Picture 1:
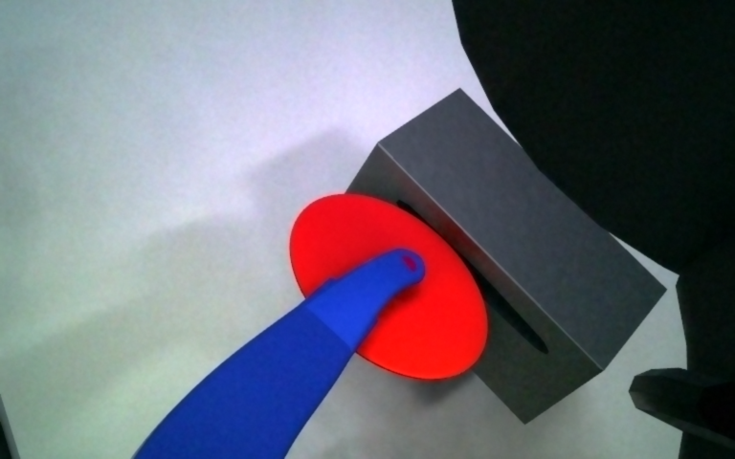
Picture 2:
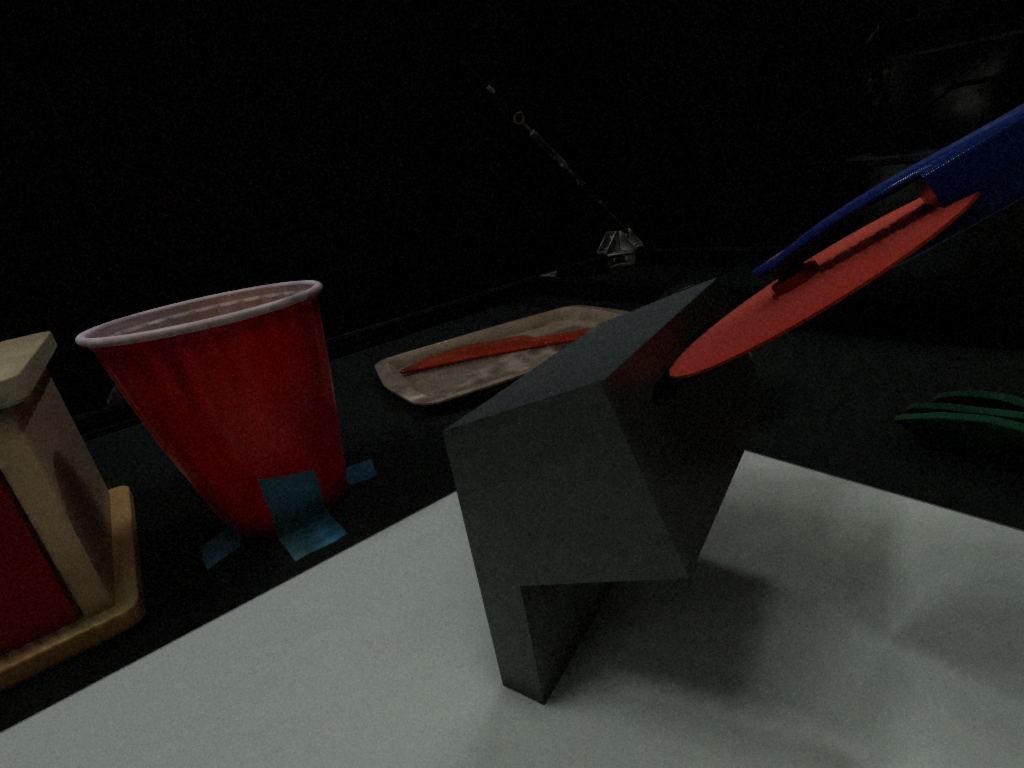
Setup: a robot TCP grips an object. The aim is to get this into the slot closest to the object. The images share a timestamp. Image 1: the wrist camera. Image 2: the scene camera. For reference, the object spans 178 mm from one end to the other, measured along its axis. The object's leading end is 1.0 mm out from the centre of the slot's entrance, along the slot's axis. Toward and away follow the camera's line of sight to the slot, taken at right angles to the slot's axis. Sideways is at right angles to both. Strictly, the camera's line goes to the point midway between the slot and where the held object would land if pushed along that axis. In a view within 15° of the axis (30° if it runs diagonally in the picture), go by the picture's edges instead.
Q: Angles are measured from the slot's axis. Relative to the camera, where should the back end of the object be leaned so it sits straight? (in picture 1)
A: Away from the camera
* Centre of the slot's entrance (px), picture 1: (471, 275)
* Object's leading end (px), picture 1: (428, 227)
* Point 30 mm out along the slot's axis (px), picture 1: (411, 330)
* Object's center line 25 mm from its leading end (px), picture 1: (399, 270)
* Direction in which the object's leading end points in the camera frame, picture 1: [0.38, -0.47, 0.80]
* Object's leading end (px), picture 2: (670, 368)
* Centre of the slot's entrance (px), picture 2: (693, 354)
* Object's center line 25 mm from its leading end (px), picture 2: (776, 303)
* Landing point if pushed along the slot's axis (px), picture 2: (666, 369)
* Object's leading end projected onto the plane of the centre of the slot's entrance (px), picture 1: (430, 225)
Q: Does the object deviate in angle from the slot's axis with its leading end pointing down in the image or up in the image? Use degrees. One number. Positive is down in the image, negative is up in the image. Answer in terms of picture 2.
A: 14
